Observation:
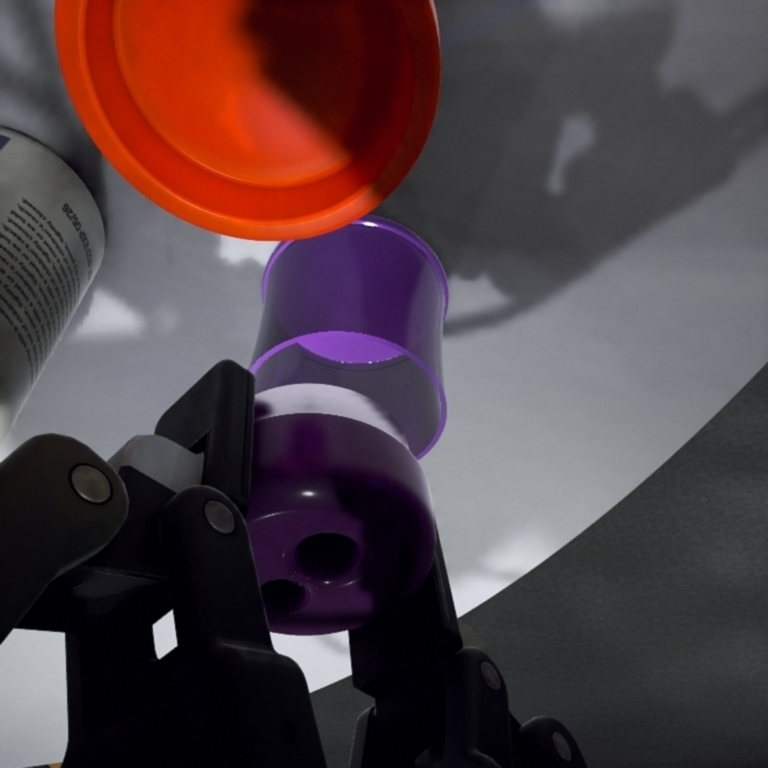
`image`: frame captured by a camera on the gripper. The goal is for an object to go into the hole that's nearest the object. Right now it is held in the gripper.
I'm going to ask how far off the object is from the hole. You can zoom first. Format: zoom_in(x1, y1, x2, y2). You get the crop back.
zoom_in(130, 240, 580, 690)
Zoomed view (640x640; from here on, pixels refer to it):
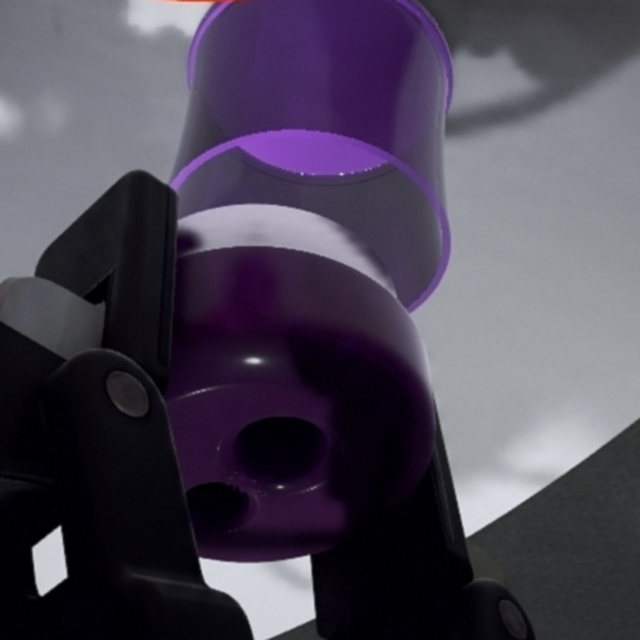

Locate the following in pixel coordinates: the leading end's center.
(256, 315)

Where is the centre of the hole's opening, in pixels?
(303, 245)

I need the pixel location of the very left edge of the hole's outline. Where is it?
(164, 228)

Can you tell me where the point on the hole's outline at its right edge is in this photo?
(441, 261)

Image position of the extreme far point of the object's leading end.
(247, 411)

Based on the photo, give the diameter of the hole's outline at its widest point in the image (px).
276

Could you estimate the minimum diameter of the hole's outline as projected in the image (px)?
196

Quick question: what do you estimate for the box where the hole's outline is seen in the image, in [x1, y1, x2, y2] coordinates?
[165, 138, 440, 335]

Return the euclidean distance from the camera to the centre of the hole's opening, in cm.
16.2 cm

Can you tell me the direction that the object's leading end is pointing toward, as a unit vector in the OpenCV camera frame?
[-0.06, -0.61, 0.79]

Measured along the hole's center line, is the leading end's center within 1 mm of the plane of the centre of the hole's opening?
no

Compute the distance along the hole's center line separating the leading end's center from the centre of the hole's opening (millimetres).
12.7

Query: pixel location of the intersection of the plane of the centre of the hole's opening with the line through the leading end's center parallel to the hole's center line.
(265, 252)

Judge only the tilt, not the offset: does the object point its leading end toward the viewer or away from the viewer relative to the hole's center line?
away

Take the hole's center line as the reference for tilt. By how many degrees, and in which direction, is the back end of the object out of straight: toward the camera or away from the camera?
5°, toward the camera

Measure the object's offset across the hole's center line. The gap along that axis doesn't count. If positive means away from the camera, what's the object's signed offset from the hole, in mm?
+2.4 mm
